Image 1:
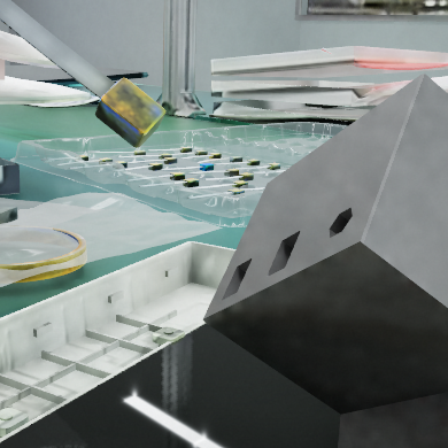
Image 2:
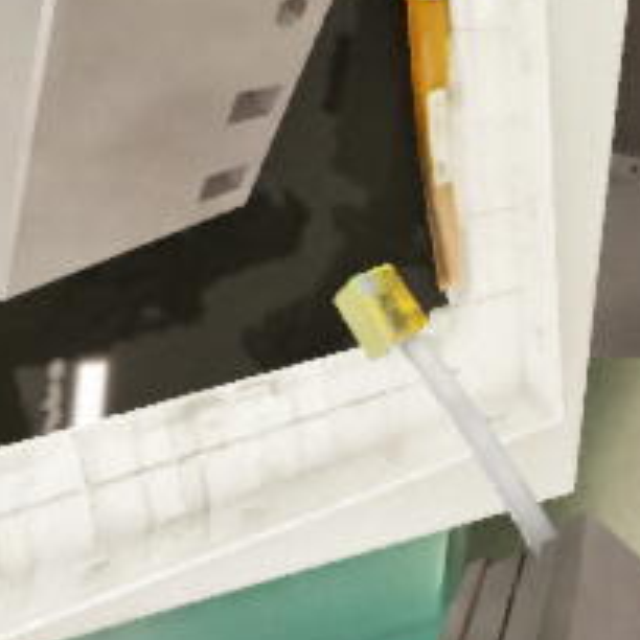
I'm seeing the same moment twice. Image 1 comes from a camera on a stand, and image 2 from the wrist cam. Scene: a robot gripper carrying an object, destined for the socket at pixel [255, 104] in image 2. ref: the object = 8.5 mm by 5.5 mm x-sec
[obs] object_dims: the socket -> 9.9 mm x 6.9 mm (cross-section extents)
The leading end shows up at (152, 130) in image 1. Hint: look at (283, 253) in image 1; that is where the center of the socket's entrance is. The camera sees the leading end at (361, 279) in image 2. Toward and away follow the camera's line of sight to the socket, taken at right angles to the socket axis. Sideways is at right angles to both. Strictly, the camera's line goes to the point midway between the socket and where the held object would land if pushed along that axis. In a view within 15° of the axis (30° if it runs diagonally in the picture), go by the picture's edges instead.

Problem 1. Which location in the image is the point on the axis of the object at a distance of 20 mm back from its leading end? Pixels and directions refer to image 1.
(75, 68)
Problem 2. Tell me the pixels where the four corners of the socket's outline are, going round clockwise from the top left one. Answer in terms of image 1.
(282, 240), (301, 229), (285, 267), (266, 277)
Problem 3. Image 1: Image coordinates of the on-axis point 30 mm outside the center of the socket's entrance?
(165, 167)
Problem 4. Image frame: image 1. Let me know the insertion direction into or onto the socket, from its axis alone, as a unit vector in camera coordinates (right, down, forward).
[0.79, 0.56, 0.25]
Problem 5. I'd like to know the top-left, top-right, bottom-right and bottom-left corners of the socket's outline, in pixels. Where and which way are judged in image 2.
(237, 93), (282, 84), (270, 114), (225, 125)
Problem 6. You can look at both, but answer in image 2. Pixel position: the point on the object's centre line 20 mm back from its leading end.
(434, 395)
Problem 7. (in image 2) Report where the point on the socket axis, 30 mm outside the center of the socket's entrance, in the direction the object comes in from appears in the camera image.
(380, 218)
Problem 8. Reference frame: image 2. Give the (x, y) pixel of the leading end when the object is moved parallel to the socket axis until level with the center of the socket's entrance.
(206, 133)
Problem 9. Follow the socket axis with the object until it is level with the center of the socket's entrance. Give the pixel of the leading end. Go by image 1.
(286, 229)
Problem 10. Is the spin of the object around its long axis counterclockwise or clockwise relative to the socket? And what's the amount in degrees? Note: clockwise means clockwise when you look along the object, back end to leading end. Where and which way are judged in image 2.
1 degree clockwise
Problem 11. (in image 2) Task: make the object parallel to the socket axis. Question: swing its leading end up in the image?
no
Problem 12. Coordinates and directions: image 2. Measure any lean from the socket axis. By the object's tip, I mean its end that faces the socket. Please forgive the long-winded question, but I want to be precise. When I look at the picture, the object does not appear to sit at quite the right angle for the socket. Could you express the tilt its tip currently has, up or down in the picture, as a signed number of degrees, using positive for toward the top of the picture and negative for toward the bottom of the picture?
+14°
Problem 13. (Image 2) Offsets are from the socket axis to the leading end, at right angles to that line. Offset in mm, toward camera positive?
4 mm
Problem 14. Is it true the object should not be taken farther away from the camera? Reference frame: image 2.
No
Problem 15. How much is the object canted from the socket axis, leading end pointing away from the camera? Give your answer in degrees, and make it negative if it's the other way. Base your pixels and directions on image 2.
1
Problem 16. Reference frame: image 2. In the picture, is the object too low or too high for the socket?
It's too low in the picture.
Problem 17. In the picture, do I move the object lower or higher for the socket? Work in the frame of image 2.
Move it higher in the picture.
